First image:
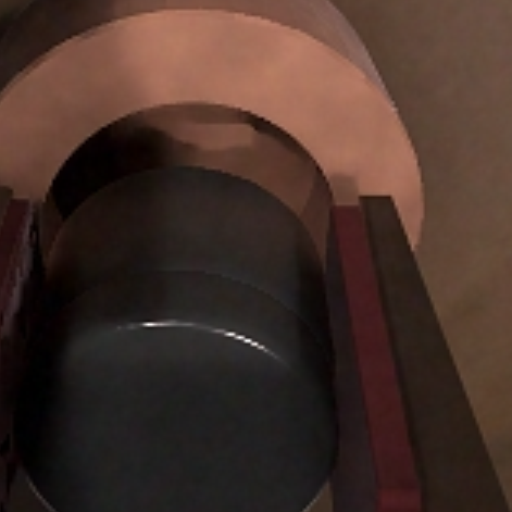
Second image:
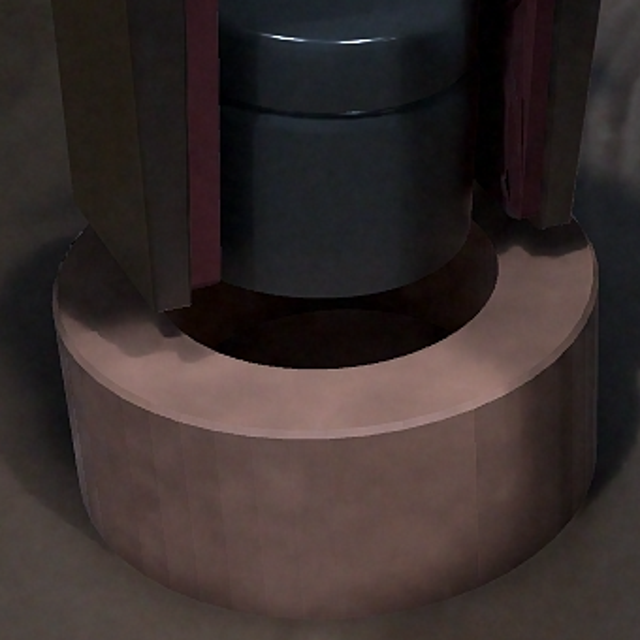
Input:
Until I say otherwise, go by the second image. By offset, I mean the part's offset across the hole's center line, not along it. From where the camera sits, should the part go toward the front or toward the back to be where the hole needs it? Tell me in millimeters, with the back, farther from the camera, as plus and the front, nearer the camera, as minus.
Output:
-4 mm

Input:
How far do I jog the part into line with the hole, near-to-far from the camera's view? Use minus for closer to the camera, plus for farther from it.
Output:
-4 mm

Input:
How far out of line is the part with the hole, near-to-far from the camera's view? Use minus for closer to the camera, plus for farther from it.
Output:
+4 mm

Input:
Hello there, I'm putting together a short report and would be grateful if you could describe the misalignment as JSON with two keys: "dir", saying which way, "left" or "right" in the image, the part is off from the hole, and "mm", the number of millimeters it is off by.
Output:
{"dir": "left", "mm": 1}

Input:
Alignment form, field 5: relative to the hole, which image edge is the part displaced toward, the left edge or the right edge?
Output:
Left edge

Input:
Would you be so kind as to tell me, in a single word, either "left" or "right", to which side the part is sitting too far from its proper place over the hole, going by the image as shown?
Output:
left

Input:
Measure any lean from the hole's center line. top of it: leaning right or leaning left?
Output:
right
